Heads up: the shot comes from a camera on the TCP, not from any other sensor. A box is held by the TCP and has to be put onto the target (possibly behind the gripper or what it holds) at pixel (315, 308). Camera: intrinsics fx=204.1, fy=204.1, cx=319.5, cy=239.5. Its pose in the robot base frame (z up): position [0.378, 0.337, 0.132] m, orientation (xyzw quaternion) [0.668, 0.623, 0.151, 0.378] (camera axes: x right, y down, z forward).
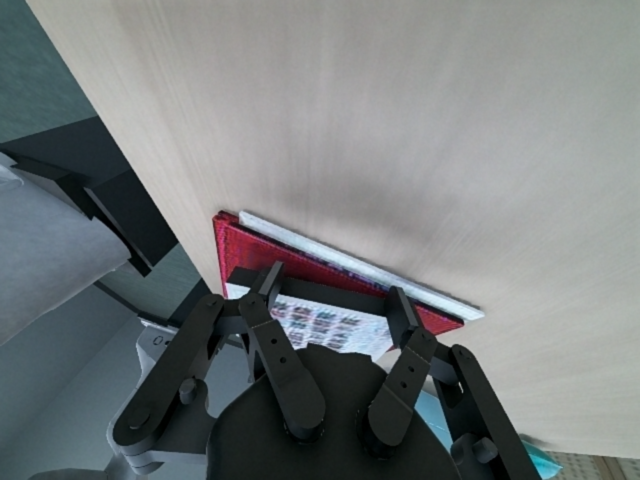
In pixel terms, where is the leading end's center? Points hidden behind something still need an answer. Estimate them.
(313, 314)
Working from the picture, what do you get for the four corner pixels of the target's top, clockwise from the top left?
(210, 217), (466, 326), (373, 358), (222, 296)
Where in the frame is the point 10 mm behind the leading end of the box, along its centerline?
(312, 324)
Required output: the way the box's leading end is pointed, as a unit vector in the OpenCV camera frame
[0.13, -0.65, 0.75]
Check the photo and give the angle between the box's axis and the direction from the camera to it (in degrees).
62
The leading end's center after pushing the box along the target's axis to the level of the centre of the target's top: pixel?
(318, 300)
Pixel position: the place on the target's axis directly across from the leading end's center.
(311, 321)
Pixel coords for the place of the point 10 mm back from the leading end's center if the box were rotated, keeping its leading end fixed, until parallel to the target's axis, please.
(310, 324)
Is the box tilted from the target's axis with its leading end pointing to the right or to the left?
left
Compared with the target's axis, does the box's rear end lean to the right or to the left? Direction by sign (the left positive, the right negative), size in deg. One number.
-7
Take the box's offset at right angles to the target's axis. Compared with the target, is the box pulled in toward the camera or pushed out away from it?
Pulled in
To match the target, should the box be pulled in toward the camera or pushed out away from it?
Pushed out
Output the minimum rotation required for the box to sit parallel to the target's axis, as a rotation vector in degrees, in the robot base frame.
[9, 4, 0]
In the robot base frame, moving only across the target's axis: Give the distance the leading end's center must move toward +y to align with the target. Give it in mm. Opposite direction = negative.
-6.5
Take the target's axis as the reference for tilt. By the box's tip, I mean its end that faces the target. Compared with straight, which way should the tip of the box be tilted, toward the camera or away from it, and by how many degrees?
Toward the camera, 6°
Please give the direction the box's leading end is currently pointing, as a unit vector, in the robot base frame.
[0.06, -0.15, -0.99]
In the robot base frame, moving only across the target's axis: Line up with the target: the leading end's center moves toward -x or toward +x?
+x
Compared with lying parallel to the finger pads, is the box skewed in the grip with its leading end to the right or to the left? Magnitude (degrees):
0°
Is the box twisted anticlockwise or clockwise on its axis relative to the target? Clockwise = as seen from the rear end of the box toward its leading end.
anticlockwise
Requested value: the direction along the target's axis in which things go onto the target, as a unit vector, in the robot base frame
[0.00, 0.00, -1.00]
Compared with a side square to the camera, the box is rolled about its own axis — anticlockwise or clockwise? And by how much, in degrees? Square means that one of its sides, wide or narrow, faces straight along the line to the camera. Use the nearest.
4° clockwise
